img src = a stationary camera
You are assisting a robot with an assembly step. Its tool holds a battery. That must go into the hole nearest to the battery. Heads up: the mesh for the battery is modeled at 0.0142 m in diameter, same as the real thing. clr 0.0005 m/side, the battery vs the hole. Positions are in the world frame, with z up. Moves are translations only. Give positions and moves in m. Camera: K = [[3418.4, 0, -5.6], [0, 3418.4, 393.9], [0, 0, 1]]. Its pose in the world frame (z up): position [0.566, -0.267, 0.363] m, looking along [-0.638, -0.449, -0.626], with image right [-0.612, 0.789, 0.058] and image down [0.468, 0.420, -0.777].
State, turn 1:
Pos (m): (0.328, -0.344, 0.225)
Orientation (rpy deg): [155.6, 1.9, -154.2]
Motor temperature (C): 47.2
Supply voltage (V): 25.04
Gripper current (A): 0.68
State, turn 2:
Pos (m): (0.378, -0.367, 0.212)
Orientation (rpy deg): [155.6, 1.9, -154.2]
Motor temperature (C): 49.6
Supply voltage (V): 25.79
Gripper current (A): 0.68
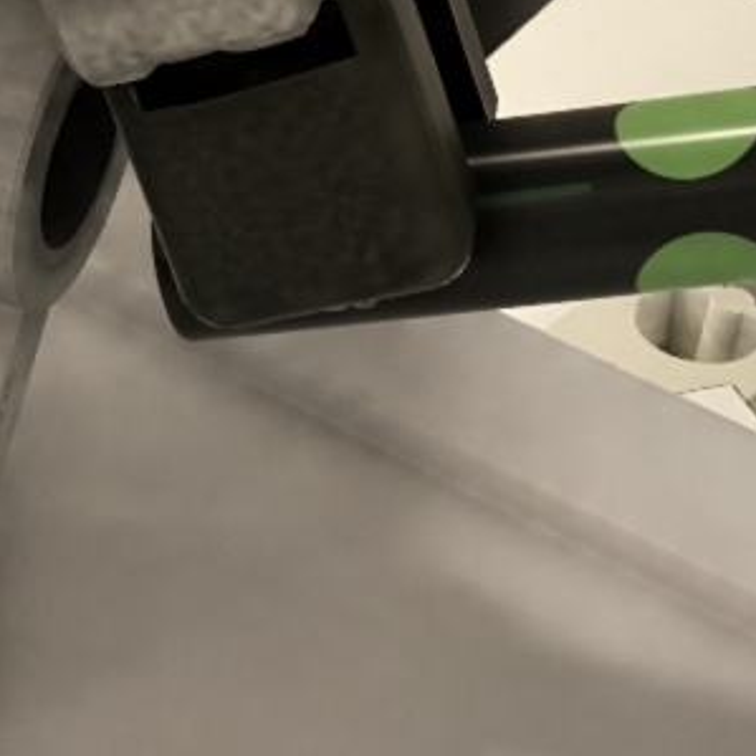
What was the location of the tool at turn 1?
(0.328, -0.344, 0.225)
